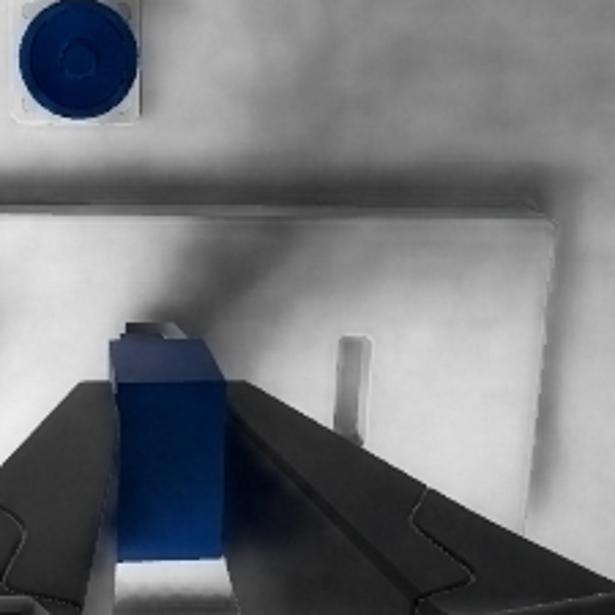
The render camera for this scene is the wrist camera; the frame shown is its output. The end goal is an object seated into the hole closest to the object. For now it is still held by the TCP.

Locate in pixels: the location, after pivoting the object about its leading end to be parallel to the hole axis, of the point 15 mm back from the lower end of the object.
(157, 436)
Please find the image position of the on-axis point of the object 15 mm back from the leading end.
(159, 433)
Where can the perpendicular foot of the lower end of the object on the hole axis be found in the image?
(161, 390)
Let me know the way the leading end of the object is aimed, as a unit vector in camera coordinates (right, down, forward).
[-0.07, -0.17, 0.98]
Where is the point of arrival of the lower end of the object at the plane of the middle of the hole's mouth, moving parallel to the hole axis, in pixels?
(147, 387)
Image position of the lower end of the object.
(148, 391)
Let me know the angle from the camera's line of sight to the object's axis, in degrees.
20
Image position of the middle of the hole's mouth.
(161, 387)
